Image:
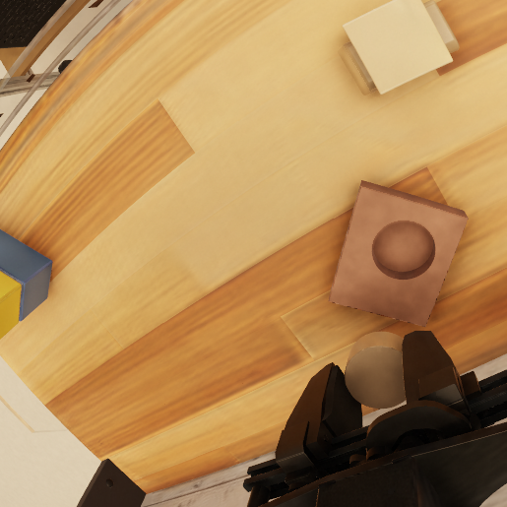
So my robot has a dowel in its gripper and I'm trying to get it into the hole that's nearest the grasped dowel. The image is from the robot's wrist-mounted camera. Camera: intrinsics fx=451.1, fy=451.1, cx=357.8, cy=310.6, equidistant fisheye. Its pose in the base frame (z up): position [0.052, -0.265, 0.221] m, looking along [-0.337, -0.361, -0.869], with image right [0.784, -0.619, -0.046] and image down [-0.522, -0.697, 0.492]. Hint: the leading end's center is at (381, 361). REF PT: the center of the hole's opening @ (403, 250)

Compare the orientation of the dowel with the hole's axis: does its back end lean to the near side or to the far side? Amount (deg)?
near side, 10°
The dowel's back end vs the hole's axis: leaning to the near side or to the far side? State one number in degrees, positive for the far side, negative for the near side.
-10
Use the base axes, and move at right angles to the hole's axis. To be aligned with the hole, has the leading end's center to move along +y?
yes
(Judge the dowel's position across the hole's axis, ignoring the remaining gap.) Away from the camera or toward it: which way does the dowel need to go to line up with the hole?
toward
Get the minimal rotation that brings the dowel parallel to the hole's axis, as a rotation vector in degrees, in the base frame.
[9, -4, 0]
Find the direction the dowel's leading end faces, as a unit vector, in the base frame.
[-0.06, -0.16, -0.99]
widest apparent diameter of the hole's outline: 64 px
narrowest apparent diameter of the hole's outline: 59 px
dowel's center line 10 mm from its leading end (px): (380, 373)
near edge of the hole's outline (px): (402, 220)
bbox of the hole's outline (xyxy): [371, 220, 435, 279]
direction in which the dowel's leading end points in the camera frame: [0.09, -0.34, 0.94]
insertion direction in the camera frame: [0.05, -0.49, 0.87]
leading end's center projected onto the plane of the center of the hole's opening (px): (382, 319)
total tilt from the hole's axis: 10°
